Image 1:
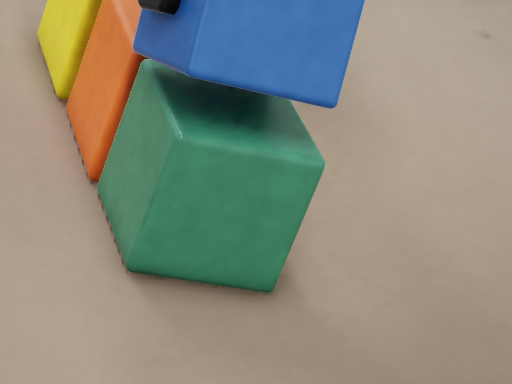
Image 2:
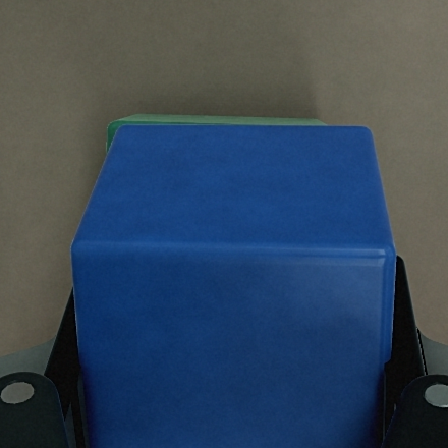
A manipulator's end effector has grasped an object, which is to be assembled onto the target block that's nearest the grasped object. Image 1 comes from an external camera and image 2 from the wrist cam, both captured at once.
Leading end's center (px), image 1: [231, 80]
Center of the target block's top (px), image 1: [234, 108]
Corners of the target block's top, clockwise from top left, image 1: [142, 55], [283, 84], [329, 162], [178, 134]
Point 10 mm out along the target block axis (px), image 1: [244, 80]
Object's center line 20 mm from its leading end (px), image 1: [248, 16]
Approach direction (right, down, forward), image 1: [-0.34, 0.84, 0.43]
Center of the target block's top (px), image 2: [218, 240]
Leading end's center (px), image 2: [244, 234]
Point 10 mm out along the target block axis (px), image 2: [217, 247]
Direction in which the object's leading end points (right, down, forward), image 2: [0.06, -0.37, 0.93]
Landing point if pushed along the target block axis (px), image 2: [244, 227]
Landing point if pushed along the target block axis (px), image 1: [220, 109]
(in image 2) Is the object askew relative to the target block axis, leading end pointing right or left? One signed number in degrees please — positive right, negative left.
2
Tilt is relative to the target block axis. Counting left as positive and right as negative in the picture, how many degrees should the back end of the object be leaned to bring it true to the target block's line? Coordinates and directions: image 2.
-2°
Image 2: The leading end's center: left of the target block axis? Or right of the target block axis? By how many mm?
Right, 5.4 mm
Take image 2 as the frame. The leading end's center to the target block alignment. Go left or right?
Left
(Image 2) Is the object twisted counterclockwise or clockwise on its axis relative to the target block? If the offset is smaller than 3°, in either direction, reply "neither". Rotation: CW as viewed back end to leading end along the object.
neither
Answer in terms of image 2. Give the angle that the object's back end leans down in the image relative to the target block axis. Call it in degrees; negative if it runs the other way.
20
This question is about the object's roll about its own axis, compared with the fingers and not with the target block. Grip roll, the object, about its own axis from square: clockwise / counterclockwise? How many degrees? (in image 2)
Clockwise, 1°
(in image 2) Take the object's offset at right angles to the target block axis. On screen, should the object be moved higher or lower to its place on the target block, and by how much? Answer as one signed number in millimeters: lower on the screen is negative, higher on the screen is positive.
-2.7 mm
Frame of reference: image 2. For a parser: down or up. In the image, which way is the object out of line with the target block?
up
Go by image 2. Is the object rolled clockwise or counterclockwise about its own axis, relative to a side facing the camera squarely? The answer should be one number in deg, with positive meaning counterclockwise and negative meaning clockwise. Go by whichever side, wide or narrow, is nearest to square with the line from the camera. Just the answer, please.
4
